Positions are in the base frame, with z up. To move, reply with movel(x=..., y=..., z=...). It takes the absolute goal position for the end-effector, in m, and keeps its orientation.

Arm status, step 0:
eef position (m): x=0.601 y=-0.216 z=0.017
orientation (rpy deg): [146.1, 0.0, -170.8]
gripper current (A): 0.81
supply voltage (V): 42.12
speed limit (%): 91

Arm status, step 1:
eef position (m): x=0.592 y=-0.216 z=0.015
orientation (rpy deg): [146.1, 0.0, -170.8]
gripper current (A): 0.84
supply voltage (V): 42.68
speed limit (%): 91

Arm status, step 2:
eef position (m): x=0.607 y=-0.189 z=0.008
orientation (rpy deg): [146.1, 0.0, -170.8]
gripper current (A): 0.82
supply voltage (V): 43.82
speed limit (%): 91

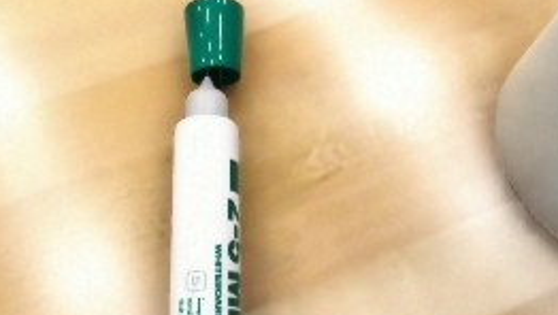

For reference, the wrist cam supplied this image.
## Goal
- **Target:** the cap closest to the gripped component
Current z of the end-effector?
0.008
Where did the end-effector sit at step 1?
x=0.592 y=-0.216 z=0.015
